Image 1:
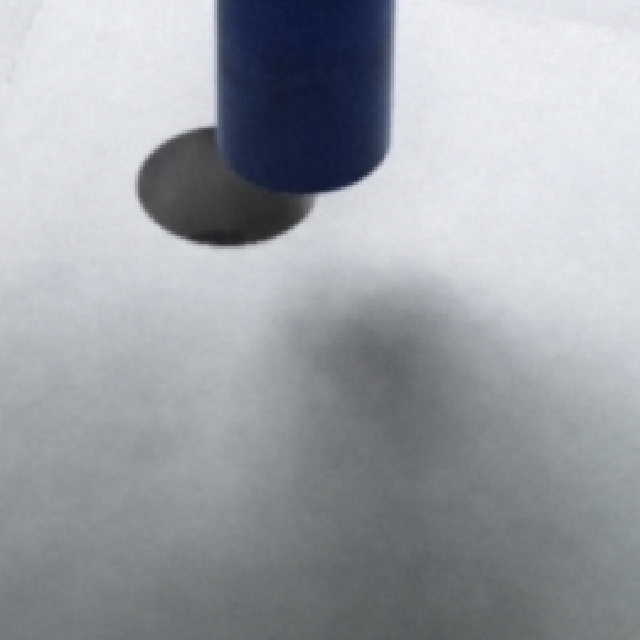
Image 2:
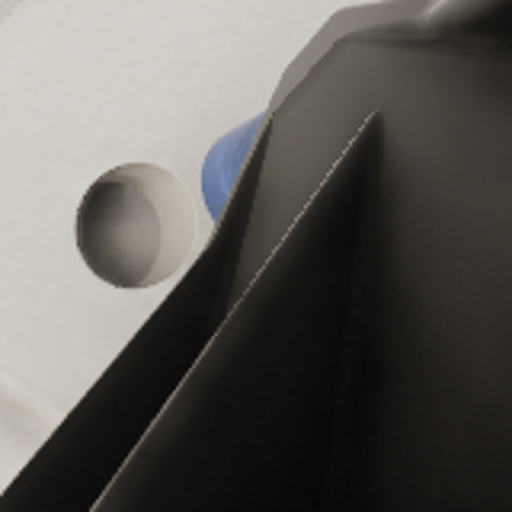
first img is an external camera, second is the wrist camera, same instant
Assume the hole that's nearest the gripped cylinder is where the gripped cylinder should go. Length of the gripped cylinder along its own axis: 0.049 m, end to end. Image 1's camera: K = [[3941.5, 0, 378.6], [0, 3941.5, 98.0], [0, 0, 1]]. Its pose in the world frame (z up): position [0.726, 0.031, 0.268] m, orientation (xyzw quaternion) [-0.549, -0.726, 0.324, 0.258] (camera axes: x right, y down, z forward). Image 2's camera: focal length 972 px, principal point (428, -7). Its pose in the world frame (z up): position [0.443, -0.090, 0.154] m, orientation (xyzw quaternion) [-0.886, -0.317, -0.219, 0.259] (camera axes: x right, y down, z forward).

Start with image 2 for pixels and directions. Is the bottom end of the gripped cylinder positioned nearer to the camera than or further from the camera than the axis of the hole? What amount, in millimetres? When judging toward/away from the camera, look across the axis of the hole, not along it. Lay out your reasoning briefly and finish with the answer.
Image 2: leading end at (254, 185), hole at (138, 224)
Image 1: leading end at (303, 140), hole at (227, 184)
Let g be the gap along the axis, d the offset away from image 2's camera, and s the offset downward in image 2
s ≈ 1.2 mm
In image 2 it looks 15.2 mm out along the axis: 0.33 g + 0.94 d - 0.01 s = 15.2
In image 1 it looks 3.8 mm out along the axis: 0.74 g - 0.5 d - 0.45 s = 3.8
Solving: g = 13.6 mm, d = 11.4 mm
=> 11.4 mm further
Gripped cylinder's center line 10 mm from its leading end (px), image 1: (305, 53)
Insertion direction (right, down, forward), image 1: [-0.02, 0.75, 0.66]
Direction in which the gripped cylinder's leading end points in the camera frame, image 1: [-0.02, 0.77, 0.64]
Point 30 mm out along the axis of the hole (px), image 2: (224, 187)
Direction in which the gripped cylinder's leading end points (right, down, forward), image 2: [-0.54, 0.33, 0.77]
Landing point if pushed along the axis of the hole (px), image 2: (215, 201)
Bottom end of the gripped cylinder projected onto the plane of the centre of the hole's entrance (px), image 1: (303, 251)
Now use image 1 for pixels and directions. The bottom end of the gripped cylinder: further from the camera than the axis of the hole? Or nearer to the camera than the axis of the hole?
Nearer
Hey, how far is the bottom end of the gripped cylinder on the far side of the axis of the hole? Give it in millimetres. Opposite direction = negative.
-9.2
